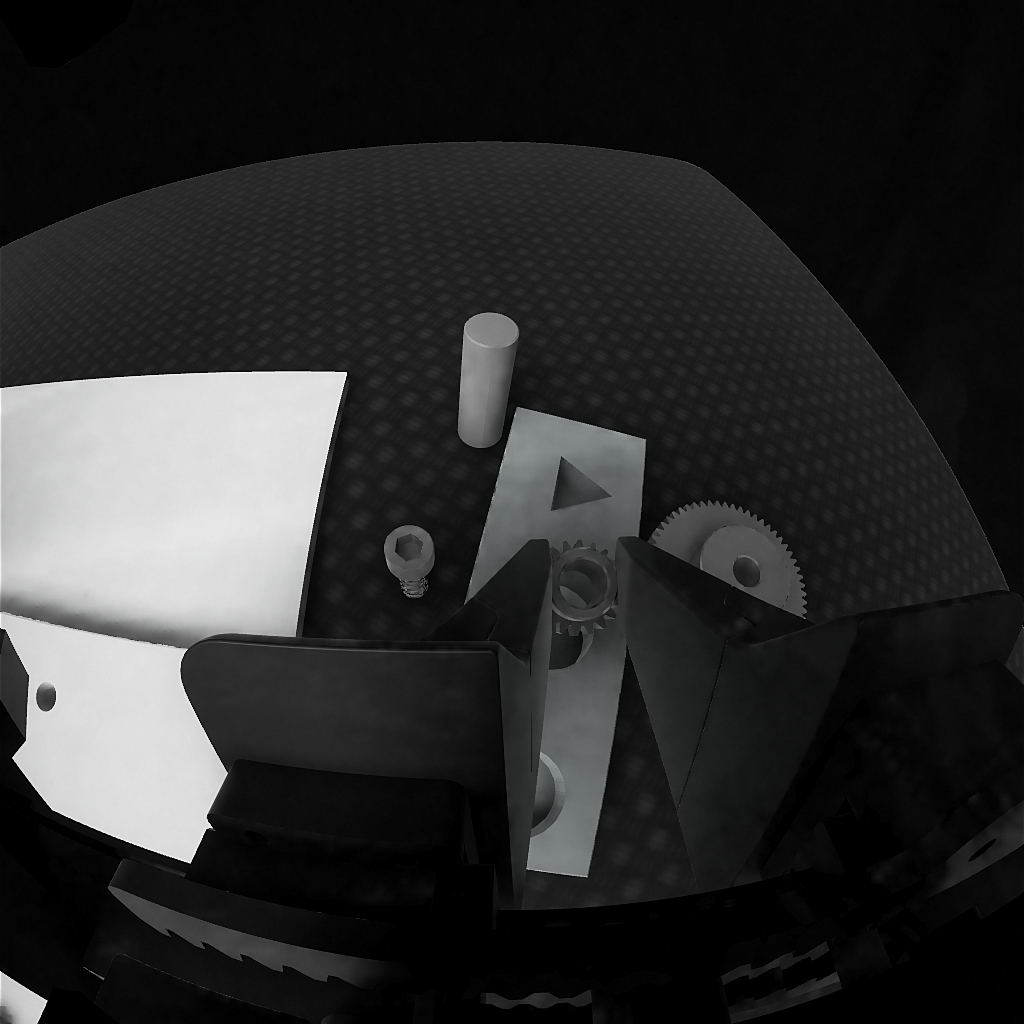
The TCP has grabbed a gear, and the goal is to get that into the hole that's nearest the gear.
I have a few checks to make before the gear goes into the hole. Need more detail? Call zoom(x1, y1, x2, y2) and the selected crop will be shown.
zoom(460, 530, 680, 750)
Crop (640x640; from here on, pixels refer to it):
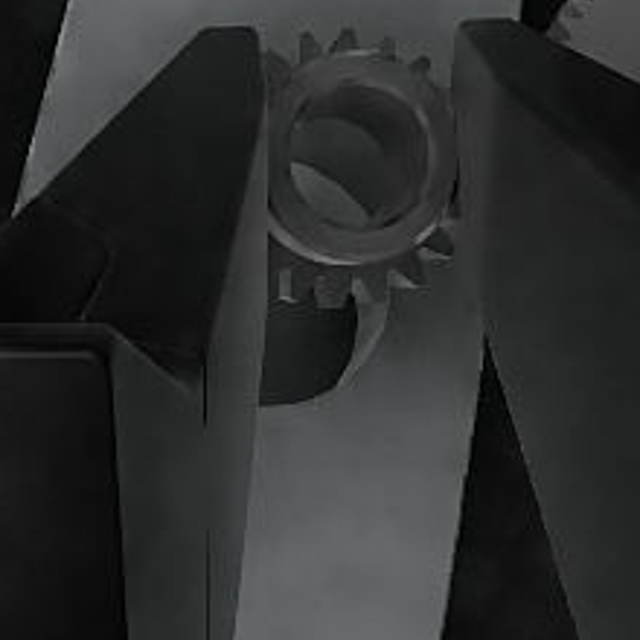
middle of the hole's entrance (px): [263, 278]
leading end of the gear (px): [329, 177]
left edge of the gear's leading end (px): [199, 174]
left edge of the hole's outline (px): [132, 274]
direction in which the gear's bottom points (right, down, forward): [0.01, 0.23, 0.97]
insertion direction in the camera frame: [-0.12, 0.48, 0.87]
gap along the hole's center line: 10.2 mm
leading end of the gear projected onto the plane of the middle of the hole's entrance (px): [304, 215]

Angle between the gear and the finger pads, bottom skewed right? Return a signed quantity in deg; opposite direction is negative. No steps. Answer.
-1

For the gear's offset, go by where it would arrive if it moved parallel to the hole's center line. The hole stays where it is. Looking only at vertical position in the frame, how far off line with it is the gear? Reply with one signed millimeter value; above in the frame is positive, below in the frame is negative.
+6.2 mm

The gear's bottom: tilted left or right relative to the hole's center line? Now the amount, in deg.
right, 7 deg

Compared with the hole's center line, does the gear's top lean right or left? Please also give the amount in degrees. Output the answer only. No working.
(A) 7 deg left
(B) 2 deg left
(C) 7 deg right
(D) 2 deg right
A

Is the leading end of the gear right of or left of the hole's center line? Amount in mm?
right, 4.0 mm

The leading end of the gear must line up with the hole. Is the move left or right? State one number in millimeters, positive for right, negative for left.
-4.0

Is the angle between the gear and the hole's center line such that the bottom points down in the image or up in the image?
up

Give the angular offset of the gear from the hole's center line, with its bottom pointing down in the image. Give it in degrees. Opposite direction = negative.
-16
